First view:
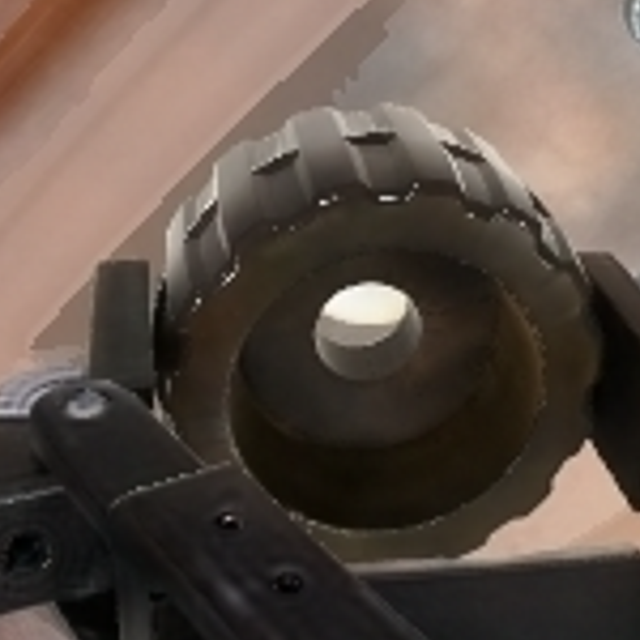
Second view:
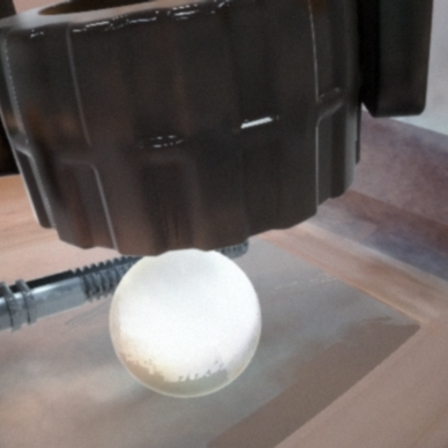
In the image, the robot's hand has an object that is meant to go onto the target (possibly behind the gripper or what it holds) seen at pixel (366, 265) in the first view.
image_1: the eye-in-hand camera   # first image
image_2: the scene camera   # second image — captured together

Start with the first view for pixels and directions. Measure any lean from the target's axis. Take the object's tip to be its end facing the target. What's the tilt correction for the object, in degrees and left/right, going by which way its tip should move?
9.2° right
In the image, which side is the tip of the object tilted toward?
Left
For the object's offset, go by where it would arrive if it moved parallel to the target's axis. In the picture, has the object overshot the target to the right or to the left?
It has overshot to the left.
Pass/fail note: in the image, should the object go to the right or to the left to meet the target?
To the right
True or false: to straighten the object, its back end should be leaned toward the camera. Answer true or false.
false
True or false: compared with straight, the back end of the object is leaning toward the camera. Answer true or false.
true
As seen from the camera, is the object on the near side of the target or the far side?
near
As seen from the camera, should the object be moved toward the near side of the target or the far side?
far
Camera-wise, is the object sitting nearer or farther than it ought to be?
nearer
